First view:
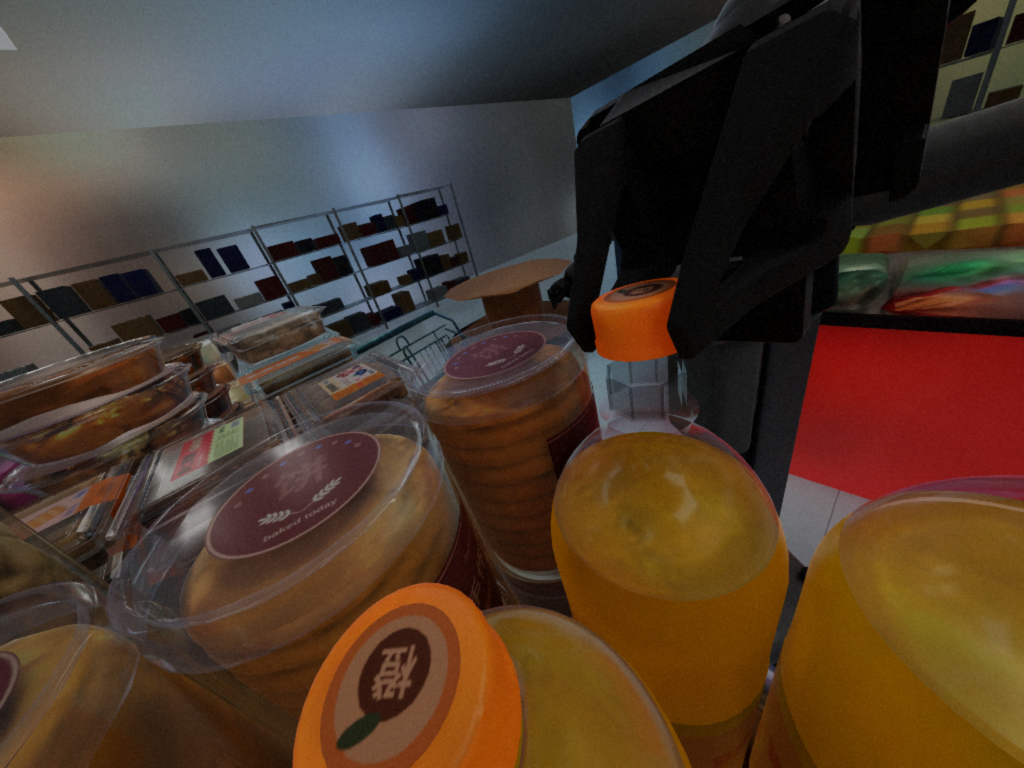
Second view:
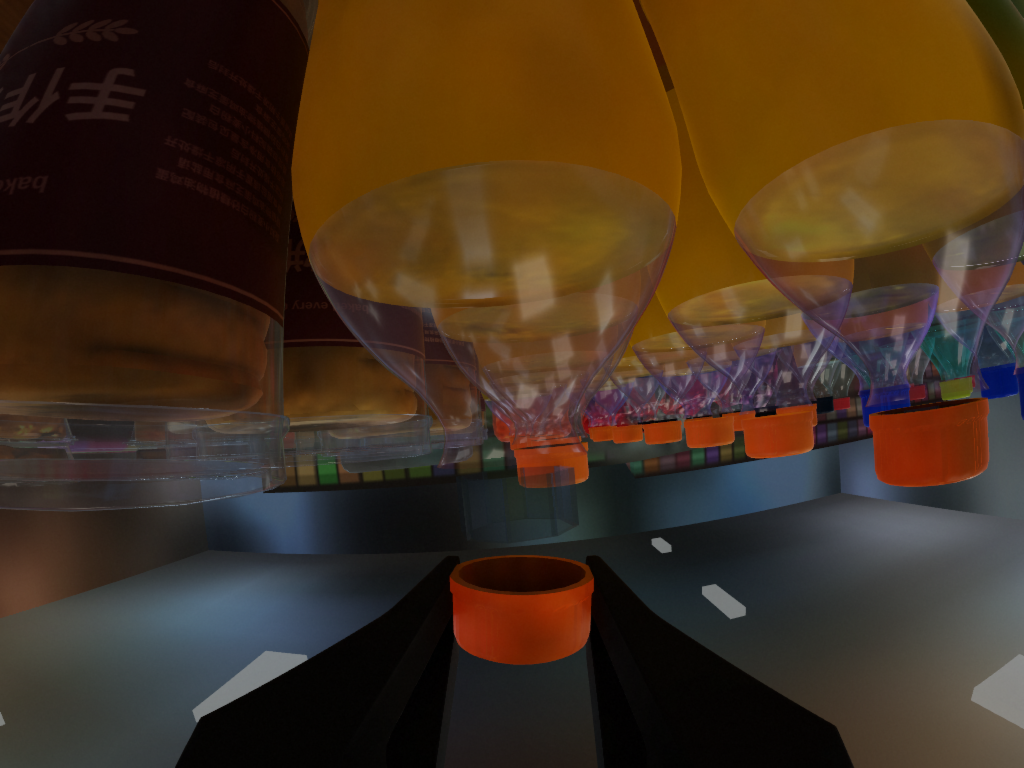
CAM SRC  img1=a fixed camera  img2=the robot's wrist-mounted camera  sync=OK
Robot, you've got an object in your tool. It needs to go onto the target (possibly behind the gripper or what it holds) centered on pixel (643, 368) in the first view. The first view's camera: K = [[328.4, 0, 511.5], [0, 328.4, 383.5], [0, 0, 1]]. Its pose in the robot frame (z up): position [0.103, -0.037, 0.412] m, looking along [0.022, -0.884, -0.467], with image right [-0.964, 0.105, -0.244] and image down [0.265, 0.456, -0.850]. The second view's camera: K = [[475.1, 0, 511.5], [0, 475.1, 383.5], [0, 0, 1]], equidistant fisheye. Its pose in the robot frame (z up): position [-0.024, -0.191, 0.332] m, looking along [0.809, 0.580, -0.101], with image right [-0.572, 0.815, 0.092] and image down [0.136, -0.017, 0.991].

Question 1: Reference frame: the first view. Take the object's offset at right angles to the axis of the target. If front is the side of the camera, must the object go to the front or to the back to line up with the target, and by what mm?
To the front, 2 mm.

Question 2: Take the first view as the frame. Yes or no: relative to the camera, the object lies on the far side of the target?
Yes

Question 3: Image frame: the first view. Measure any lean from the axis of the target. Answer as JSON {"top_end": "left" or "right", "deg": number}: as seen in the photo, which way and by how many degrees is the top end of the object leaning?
{"top_end": "left", "deg": 4.2}

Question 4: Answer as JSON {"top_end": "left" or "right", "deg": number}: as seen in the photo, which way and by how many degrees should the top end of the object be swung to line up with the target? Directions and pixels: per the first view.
{"top_end": "right", "deg": 4.2}

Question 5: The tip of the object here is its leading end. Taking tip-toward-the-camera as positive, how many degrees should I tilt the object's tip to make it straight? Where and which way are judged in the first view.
-3.4 degrees

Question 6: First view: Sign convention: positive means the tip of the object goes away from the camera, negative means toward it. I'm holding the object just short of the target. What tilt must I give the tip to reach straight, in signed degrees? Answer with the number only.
3.4
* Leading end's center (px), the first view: (645, 340)
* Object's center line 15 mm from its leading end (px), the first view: (639, 295)
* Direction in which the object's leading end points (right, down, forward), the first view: [0.29, 0.87, 0.39]
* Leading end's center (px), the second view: (522, 572)
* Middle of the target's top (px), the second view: (519, 529)
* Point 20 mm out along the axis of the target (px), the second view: (527, 612)
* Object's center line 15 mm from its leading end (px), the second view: (521, 634)
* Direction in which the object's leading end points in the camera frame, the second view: [0.00, -0.99, 0.11]
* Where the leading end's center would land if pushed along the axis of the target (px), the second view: (518, 531)
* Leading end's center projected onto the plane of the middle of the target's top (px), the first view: (647, 365)

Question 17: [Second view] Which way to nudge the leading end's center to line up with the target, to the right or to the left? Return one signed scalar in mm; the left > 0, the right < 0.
0
